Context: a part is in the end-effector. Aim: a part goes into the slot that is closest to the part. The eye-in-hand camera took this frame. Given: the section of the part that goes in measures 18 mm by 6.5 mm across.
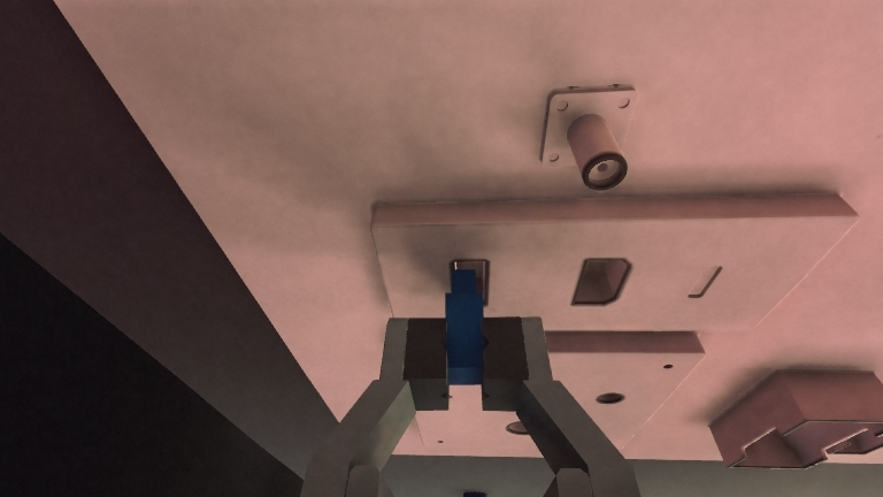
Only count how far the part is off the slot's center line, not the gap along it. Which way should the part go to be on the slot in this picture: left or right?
right
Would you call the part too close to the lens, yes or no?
Yes
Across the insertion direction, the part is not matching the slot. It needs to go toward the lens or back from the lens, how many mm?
Back from the lens, 1.8 mm.
